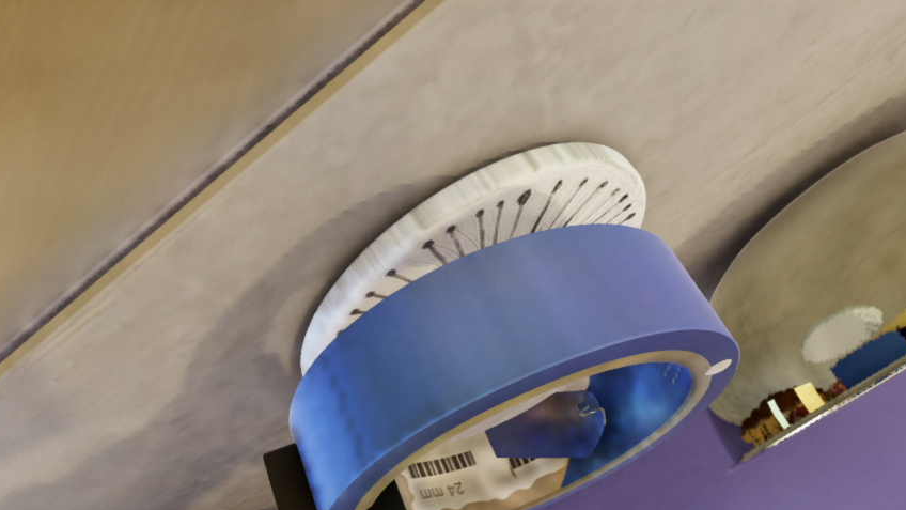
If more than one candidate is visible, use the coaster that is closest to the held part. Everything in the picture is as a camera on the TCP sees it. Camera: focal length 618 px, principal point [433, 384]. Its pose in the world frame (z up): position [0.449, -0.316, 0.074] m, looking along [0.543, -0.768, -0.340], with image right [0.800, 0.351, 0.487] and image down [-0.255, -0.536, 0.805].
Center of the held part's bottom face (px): [488, 372]
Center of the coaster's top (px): [485, 314]
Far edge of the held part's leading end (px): [525, 425]
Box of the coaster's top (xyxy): [311, 161, 648, 420]
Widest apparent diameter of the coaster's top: 395 px
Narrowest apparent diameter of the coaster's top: 157 px
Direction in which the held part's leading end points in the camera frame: [-0.36, -0.83, 0.43]
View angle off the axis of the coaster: 67°
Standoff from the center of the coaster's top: 21 mm
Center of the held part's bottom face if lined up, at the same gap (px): [526, 375]
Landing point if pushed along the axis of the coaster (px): [444, 304]
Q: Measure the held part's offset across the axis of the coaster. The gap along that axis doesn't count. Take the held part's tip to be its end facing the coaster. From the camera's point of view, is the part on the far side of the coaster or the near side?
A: The near side
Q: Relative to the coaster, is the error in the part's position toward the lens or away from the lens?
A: Toward the lens
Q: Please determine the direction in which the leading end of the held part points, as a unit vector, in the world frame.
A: [0.16, -0.01, -0.99]
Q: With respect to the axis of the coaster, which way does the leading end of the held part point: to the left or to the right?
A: Right
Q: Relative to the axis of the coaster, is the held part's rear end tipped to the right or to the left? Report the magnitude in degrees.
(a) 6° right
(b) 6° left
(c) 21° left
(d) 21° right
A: b
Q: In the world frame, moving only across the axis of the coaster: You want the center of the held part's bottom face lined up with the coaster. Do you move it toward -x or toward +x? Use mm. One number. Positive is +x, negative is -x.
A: +19
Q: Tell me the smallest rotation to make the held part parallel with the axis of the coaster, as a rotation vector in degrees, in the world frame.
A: [0, 9, 0]
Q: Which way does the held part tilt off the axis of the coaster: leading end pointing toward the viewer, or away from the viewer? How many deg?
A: 6° away
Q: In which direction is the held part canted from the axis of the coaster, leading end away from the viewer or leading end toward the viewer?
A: Away
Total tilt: 9°
